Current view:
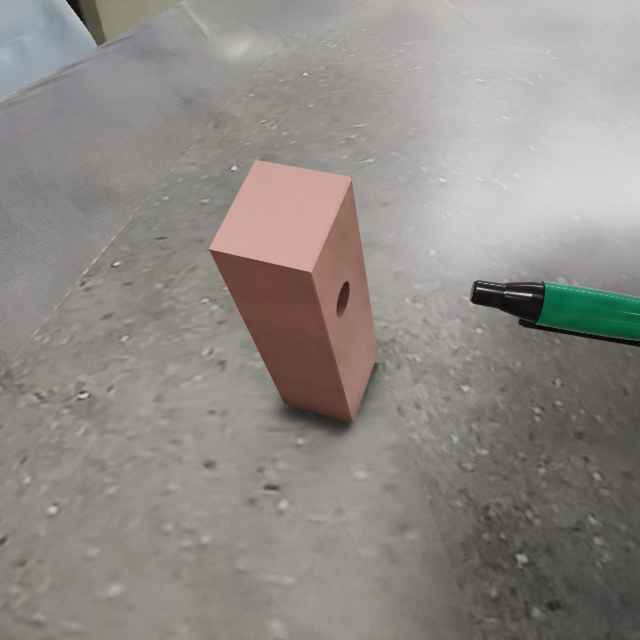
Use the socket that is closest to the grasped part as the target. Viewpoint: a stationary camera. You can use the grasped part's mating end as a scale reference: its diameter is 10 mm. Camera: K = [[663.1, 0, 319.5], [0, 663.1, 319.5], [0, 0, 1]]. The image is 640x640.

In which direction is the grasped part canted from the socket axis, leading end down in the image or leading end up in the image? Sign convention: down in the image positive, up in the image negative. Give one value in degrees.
3
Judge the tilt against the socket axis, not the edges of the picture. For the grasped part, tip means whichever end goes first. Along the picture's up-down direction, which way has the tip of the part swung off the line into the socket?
Downward
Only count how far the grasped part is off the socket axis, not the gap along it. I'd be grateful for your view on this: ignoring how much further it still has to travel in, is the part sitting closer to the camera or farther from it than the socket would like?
farther
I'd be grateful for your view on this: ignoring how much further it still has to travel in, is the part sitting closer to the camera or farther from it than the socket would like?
farther
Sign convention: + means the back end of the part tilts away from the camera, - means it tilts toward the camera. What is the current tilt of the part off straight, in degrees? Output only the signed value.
+12
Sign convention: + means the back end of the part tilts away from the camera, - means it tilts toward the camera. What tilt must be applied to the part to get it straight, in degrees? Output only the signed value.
-12
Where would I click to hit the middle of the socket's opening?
(343, 299)
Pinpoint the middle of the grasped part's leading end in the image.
(471, 291)
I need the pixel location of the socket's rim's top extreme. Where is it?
(347, 281)
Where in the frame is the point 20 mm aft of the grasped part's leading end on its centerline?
(547, 303)
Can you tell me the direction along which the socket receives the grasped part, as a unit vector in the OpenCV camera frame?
[-0.93, -0.23, 0.29]
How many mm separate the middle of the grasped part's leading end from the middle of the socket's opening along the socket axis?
33 mm
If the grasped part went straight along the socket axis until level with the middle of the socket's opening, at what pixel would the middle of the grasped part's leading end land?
(353, 265)
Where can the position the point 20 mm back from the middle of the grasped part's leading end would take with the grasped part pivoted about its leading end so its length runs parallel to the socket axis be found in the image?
(548, 308)
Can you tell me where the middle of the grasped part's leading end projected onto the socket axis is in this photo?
(461, 327)
